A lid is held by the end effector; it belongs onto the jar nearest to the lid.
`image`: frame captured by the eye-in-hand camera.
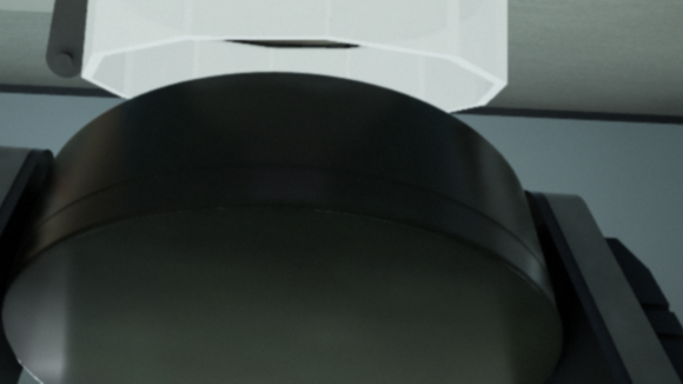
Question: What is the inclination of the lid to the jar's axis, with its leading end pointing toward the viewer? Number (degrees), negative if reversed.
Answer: -36

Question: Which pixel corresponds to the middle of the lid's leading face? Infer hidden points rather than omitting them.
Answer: [279, 247]

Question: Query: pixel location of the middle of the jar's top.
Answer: [288, 92]

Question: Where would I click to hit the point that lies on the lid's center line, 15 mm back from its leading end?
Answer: [275, 351]

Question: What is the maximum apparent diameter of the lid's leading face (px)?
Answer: 486 px

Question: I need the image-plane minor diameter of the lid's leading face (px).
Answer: 280 px

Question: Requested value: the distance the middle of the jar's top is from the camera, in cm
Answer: 9.1 cm

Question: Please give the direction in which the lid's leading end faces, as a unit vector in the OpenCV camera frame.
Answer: [0.05, -0.72, 0.69]

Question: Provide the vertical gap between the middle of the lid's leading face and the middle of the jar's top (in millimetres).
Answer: 21.9 mm

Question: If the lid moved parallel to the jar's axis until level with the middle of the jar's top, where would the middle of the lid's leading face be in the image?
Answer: [285, 92]

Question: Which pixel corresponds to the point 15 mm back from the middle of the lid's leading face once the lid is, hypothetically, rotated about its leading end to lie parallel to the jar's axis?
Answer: [275, 359]

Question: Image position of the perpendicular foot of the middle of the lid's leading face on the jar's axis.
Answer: [282, 247]

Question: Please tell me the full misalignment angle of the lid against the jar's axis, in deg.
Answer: 36 deg
